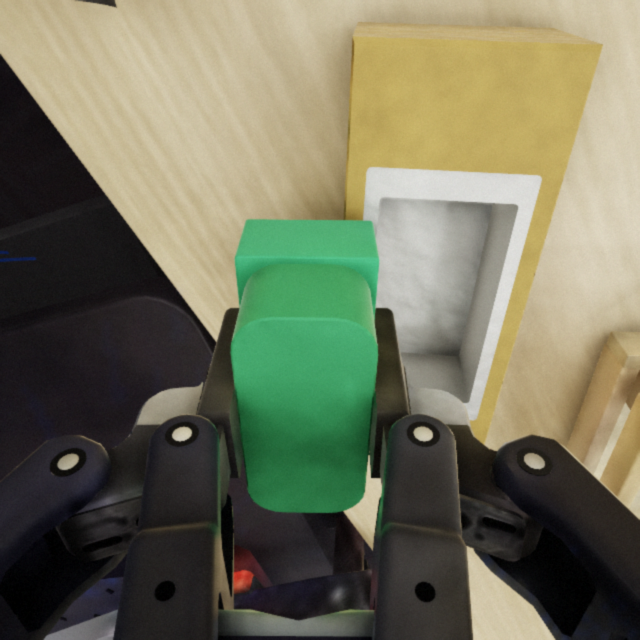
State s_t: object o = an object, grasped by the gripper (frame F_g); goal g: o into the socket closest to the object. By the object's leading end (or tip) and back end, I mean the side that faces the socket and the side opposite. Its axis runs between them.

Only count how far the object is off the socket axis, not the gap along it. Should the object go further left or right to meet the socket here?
right

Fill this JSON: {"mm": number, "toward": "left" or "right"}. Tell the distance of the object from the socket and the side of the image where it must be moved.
{"mm": 33.0, "toward": "right"}

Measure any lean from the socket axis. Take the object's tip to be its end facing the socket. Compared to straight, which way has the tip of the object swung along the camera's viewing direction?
Toward the camera

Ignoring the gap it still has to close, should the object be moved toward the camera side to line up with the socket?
Yes

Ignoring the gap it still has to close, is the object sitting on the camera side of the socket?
No

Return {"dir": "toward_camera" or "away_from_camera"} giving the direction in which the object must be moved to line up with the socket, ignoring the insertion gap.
{"dir": "toward_camera"}

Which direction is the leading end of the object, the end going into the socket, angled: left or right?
left

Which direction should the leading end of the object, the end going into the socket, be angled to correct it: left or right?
right
